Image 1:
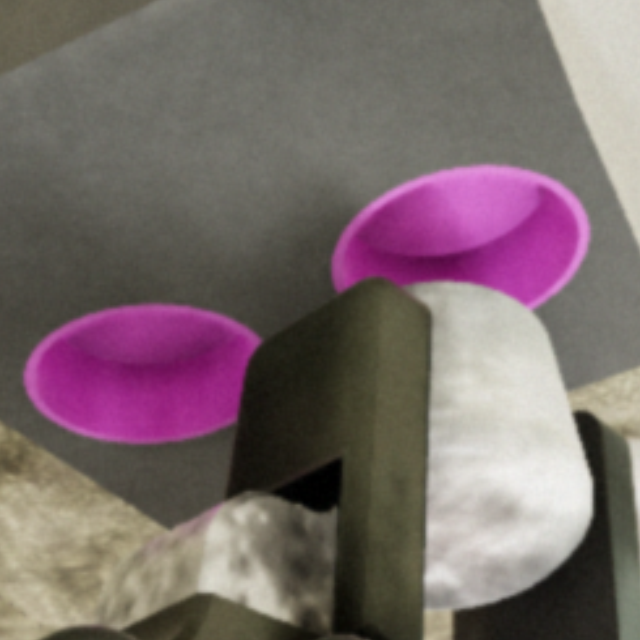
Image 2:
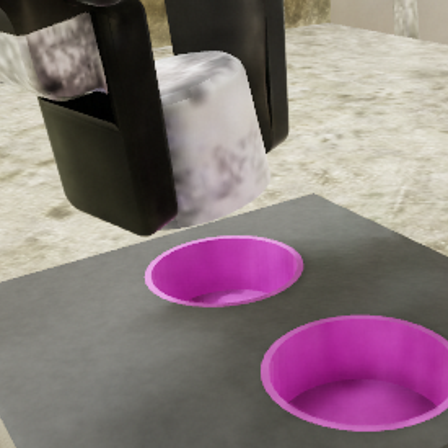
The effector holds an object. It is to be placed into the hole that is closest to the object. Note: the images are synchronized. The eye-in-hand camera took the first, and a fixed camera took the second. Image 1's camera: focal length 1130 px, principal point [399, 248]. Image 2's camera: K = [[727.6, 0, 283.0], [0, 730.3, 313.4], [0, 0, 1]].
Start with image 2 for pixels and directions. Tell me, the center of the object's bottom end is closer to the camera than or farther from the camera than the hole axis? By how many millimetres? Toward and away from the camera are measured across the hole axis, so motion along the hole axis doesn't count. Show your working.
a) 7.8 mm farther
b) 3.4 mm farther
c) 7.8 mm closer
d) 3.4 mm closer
Image 2: leading end at [197, 192], hole at [224, 267]
Image 1: leading end at [428, 376], hole at [461, 257]
Let g be the gap along the axis, d the offset away from image 2's camera, and s the offset to the right in image 2
s ≈ -3.9 mm
In image 2 it looks 14.5 mm out along the axis: 0.9 g + 0.44 d + 0.01 s = 14.5
In image 1 it looks -6.7 mm across the axis (right is positive): 0.97 d - 0.23 s = -6.7
Solving: g = 20.0 mm, d = -7.8 mm
Final answer: c
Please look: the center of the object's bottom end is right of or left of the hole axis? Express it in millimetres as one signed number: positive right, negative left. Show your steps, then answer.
Leading end at [197, 192], hole at [224, 267]
Gap along the axis ≈ 20.0 mm
Pushed straight in, it lands at [207, 286]
Its miss has a component of 18.8 px left
Scale that way ≈ 4.87 px/mm
Offset = 18.8 / 4.87 = 3.9 mm
Final answer: -3.9
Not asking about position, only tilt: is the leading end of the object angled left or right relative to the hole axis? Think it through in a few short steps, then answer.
Leading end at [197, 192]
20 mm back along its center line: [164, 87]
If it were straight, that would be at [185, 82]
The difference has a component of 21.0 px left
At about 5.8 px/mm, that's 21.0 / 5.8 = 3.6 mm
Its back end leans asin(3.6 / 20) = 10° that way, so its leading end points right
Final answer: right
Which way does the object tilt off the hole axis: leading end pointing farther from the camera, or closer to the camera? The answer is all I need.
farther
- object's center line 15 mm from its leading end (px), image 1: [447, 480]
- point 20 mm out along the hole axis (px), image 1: [492, 388]
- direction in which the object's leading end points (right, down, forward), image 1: [-0.11, -0.63, 0.77]
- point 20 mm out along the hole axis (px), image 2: [215, 176]
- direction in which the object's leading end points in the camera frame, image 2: [0.22, 0.81, 0.54]
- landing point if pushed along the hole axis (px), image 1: [402, 243]
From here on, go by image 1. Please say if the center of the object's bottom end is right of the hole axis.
no
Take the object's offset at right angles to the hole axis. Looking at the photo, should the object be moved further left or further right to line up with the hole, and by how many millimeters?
Further right, 6.9 mm
